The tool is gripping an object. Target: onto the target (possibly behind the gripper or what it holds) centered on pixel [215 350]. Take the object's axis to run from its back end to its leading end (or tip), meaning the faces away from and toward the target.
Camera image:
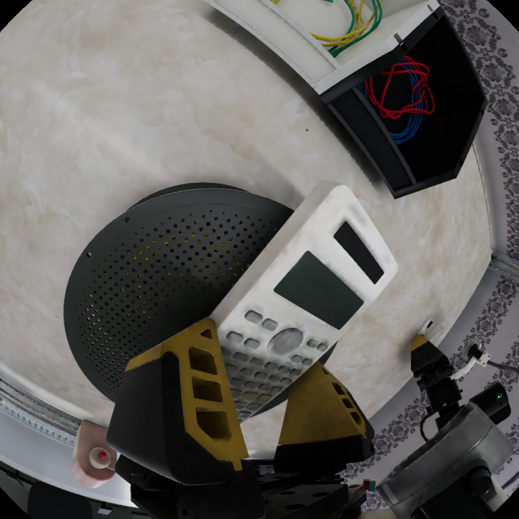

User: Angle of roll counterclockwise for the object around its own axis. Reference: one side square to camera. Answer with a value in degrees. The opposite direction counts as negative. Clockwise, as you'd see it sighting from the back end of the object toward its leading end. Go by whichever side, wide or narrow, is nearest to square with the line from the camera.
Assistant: +27.3

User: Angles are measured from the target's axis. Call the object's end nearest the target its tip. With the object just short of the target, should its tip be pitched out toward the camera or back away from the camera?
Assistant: Back away from the camera

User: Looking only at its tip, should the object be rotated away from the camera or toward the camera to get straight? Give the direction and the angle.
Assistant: Away from the camera, 6.3°

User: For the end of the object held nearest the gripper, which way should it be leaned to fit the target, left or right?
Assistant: left

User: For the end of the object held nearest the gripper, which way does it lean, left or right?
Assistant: right

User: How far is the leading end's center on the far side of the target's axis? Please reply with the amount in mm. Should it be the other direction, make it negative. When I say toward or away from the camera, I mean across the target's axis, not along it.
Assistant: -15.8

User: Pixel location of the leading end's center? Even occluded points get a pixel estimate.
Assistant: (266,337)

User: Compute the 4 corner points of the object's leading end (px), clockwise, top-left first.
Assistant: (325,172), (387,260), (233,415), (138,398)

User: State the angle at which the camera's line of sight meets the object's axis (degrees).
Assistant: 51.0°

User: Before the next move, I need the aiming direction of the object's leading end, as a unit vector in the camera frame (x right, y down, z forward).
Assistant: [-0.35, -0.44, 0.83]

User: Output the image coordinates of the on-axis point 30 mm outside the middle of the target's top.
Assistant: (223,385)

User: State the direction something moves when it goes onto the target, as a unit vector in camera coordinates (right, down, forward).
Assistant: [-0.30, -0.36, 0.88]

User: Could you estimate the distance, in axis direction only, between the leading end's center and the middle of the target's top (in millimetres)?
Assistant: 20.1 mm

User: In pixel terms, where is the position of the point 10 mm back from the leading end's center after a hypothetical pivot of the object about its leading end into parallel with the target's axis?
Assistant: (272,348)

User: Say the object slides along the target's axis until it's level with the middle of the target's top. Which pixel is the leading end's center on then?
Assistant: (255,317)

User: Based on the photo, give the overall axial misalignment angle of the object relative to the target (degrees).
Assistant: 6.6°
